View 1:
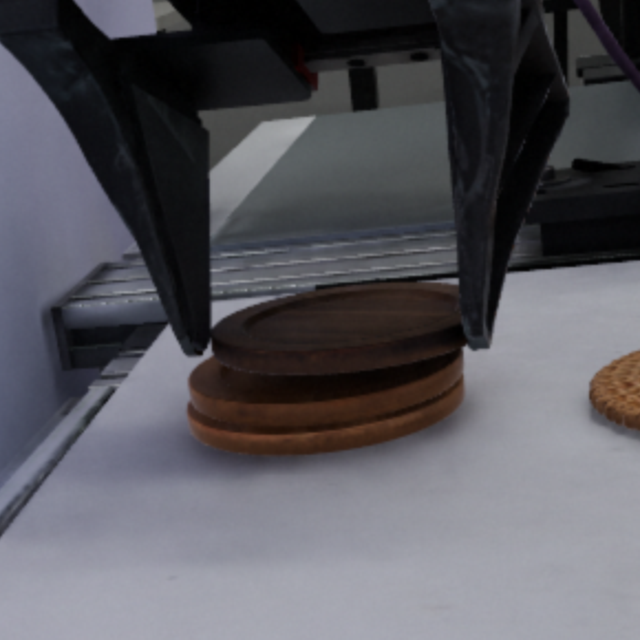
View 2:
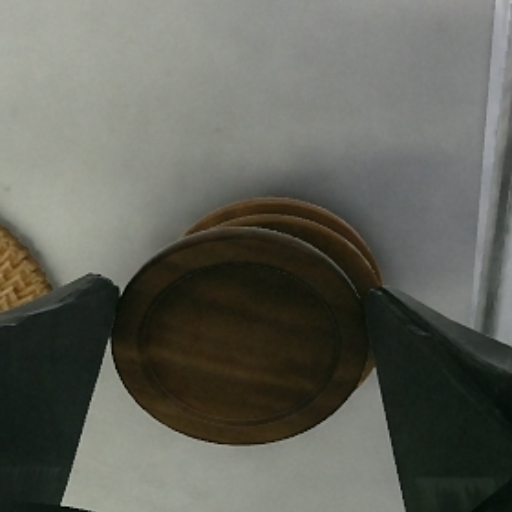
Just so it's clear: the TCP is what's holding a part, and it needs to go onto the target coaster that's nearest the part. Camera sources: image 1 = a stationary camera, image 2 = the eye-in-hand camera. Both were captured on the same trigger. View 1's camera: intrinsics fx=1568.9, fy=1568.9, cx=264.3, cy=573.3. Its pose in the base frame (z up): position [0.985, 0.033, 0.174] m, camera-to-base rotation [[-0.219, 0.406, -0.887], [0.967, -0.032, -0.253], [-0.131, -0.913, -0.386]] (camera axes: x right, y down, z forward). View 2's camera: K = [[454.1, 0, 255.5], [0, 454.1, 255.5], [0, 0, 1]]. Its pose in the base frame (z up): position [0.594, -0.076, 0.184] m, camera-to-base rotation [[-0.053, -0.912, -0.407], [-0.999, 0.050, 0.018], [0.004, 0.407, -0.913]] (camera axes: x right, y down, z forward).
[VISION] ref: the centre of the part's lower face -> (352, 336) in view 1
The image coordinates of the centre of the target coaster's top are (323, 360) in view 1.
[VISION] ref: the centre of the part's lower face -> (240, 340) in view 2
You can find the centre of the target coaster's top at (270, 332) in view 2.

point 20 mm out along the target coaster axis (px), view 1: (316, 300)
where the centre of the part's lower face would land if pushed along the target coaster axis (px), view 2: (241, 328)
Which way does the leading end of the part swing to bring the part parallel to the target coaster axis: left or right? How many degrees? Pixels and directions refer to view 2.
left, 0.1°
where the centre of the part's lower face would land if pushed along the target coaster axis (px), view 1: (355, 360)
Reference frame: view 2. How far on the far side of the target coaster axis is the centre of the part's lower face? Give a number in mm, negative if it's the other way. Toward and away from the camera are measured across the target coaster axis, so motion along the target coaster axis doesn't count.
-1.8
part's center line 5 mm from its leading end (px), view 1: (350, 321)
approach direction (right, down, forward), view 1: [0.13, 0.91, 0.39]
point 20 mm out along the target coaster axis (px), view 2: (271, 365)
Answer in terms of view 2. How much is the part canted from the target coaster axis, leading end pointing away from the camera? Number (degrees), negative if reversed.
-1.2
